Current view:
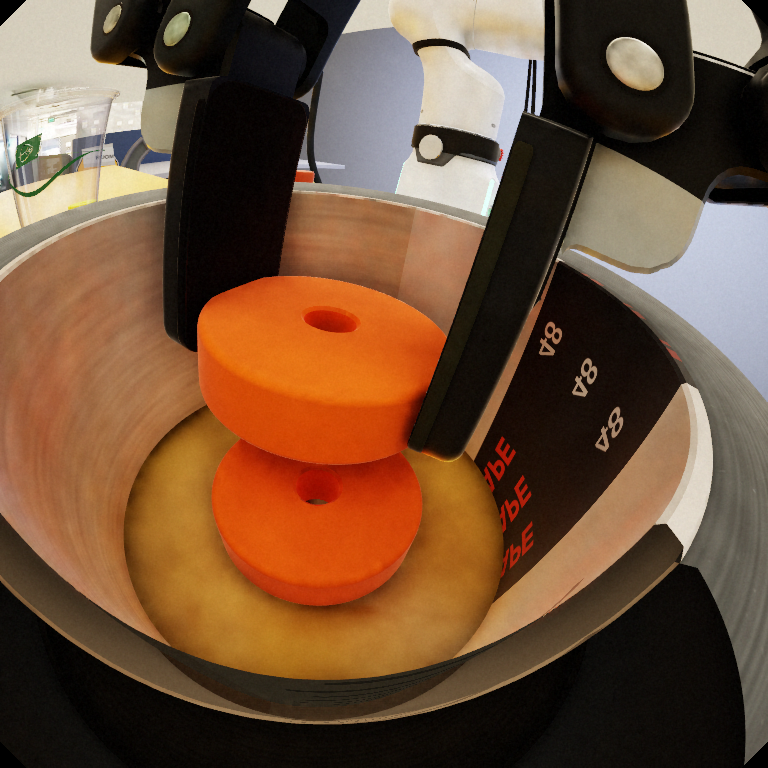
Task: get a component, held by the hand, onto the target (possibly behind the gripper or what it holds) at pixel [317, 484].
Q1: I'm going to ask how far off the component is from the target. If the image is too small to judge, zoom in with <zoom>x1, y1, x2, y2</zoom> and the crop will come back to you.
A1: <zoom>80, 180, 530, 630</zoom>
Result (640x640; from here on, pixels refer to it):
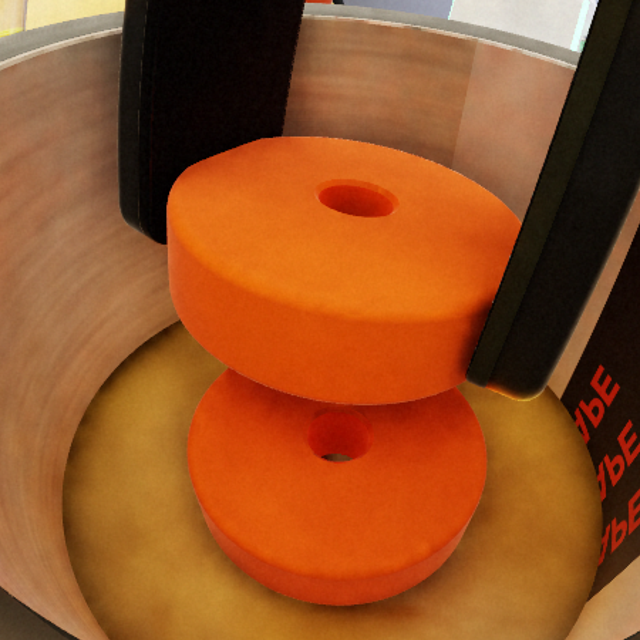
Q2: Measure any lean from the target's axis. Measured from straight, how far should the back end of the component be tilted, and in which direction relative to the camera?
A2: 2.5°, toward the camera
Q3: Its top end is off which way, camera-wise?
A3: Away from the camera.
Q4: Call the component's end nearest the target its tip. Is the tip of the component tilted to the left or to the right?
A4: The tip is tilted to the left.
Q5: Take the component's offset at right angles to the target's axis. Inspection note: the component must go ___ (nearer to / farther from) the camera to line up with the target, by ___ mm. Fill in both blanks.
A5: Nearer to, 7 mm
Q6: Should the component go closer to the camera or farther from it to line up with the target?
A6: Closer
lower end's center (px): (341, 281)
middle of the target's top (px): (338, 433)
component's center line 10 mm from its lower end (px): (357, 196)
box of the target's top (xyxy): [186, 331, 487, 577]
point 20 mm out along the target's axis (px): (348, 299)
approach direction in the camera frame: [-0.17, 0.80, 0.58]
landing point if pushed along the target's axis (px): (334, 386)
